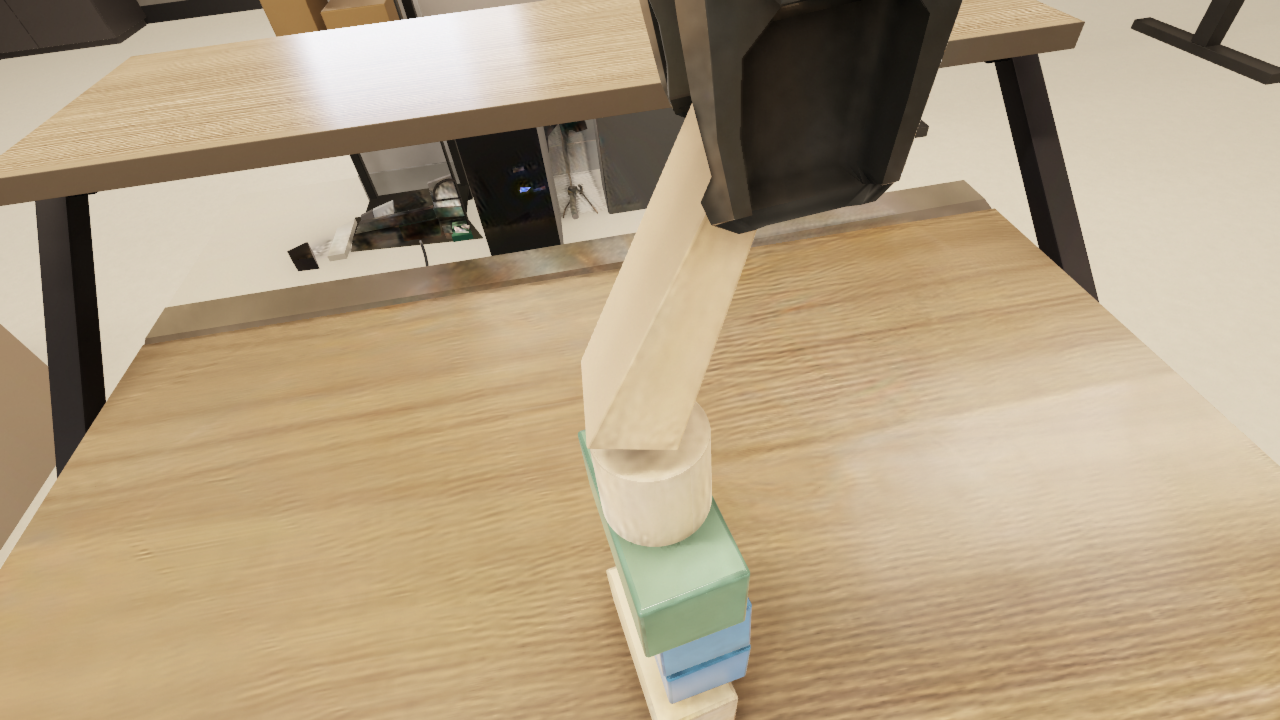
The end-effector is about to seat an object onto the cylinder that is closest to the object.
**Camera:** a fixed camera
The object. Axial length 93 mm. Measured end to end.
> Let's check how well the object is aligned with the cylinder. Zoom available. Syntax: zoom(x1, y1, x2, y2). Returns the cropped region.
zoom(360, 90, 850, 580)
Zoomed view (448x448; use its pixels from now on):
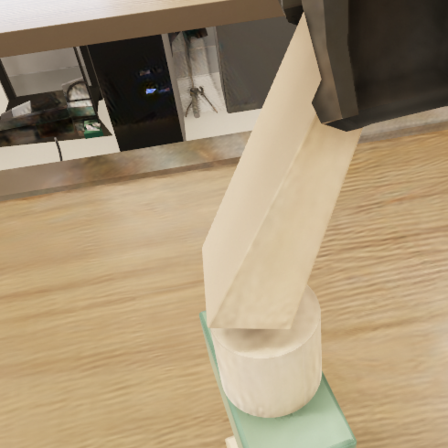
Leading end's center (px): (239,288)
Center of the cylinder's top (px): (264,310)
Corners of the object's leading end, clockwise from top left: (200,247), (267,255), (282,334), (207,328)
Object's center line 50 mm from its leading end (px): (301,120)
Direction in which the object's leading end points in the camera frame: [-0.27, 0.72, 0.65]
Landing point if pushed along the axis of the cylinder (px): (242,306)
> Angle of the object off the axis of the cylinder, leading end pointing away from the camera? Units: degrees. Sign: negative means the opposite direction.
-1
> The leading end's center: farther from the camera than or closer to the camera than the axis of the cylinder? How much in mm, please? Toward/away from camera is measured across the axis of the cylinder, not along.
Farther, 2.2 mm
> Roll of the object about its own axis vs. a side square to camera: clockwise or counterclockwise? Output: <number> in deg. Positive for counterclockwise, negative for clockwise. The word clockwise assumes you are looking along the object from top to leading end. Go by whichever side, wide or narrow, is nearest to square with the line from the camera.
21
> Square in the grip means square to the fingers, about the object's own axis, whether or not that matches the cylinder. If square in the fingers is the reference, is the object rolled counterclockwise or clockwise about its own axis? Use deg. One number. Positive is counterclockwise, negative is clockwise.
-3
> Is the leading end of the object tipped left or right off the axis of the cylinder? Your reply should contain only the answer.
Left
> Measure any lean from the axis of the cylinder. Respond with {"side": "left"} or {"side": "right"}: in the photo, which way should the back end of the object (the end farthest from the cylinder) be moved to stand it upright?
{"side": "left"}
